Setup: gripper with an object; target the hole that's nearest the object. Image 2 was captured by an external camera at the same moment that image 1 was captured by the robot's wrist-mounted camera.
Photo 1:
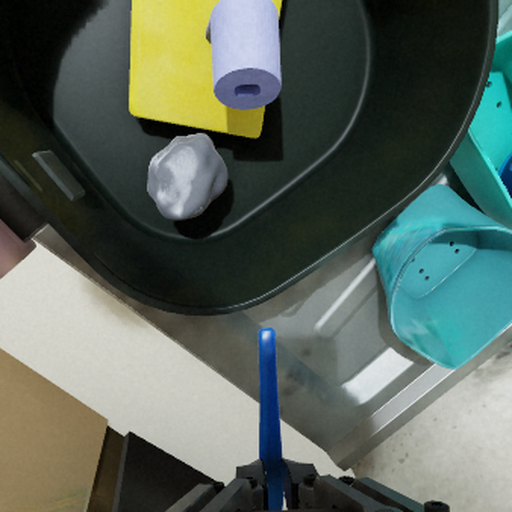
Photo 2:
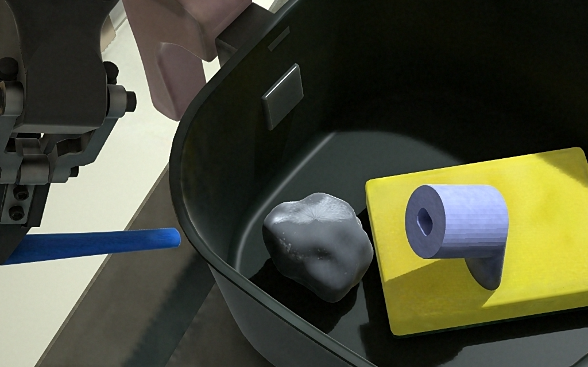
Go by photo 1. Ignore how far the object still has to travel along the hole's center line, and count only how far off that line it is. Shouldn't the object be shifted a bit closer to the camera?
Yes
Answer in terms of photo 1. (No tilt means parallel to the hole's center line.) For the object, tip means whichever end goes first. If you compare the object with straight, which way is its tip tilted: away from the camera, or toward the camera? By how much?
Toward the camera, 5 degrees
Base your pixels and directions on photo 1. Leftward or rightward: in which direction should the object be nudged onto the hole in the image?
Leftward
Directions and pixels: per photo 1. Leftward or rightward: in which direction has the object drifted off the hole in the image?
Rightward
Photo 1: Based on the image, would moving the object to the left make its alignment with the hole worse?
No
